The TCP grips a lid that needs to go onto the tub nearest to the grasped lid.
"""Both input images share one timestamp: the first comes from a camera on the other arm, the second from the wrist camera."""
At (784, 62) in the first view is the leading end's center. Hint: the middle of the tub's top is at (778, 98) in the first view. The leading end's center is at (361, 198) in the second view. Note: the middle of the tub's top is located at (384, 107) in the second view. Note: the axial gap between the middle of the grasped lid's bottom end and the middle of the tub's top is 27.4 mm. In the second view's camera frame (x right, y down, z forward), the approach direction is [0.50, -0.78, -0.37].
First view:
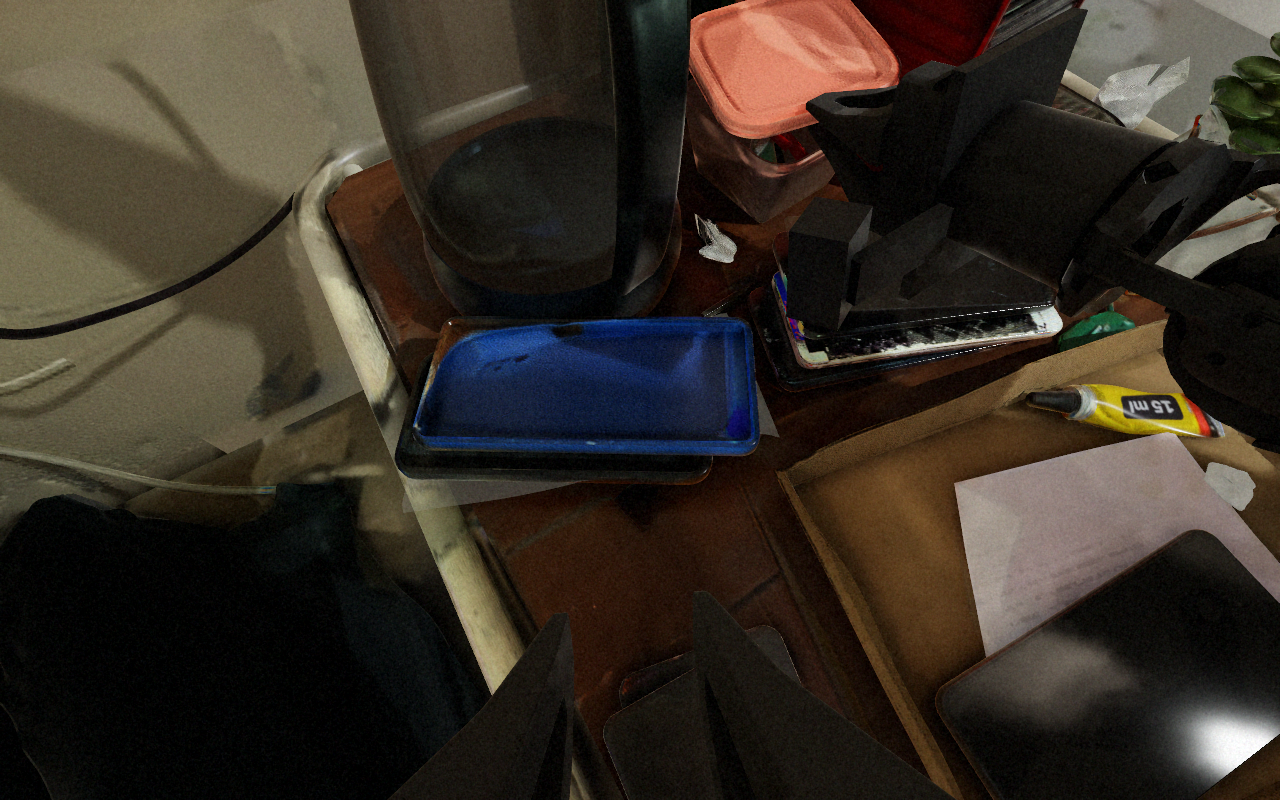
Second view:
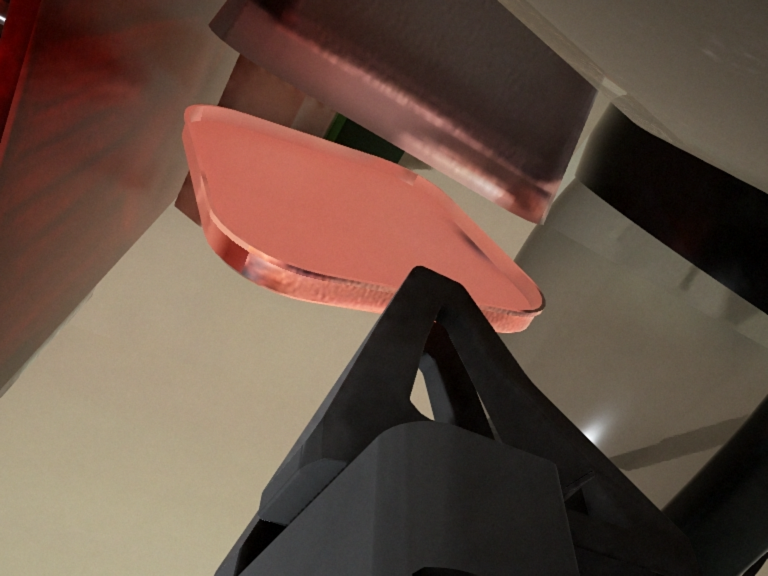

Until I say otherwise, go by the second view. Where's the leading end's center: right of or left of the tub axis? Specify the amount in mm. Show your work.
Leading end at (361, 198), tub at (384, 107)
Gap along the axis ≈ 27.4 mm
Pushed straight on, it lands at (406, 122)
Its miss has a component of 25.8 px right
Scale that way ≈ 3.32 px/mm
Offset = 25.8 / 3.32 = 7.8 mm
=> 7.8 mm right
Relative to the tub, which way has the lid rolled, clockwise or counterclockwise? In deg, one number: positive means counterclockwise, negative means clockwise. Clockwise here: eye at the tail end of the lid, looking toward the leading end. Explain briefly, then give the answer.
Across its leading end, its midline runs from (195, 151) to (485, 232)
Matched to the tub, that would run from (200, 131) to (504, 257)
So it's rolled about 21° clockwise
=> -21
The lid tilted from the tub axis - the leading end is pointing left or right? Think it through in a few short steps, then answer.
Leading end at (361, 198)
10 mm back along its center line: (349, 225)
If it were straight, that would be at (347, 224)
The difference has a component of 3.2 px right
At about 3.07 px/mm, that's 3.2 / 3.07 = 1.0 mm
Its tail end leans asin(1.0 / 10) = 6° that way, so its leading end points left
=> left
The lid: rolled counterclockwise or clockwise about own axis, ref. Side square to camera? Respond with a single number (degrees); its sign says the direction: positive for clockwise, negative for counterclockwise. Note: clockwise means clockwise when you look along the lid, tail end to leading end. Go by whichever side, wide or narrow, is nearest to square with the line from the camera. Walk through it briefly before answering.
Across its leading end, its midline runs from (195, 151) to (485, 232)
Square to the camera, that would run from (207, 127) to (507, 265)
So it's rolled about 28° clockwise
=> +28
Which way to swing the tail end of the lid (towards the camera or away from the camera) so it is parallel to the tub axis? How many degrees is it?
2 deg towards
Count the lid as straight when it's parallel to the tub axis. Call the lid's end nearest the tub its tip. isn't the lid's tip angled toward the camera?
yes
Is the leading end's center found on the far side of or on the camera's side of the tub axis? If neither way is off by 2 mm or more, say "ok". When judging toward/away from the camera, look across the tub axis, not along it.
camera's side
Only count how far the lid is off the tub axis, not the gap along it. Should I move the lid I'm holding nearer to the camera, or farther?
I should move it farther.
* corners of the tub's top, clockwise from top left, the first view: (668, 89), (778, 36), (892, 108), (778, 174)
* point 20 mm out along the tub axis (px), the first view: (785, 67)
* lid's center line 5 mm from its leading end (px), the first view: (785, 53)
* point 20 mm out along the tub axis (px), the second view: (353, 164)
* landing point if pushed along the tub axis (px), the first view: (774, 106)
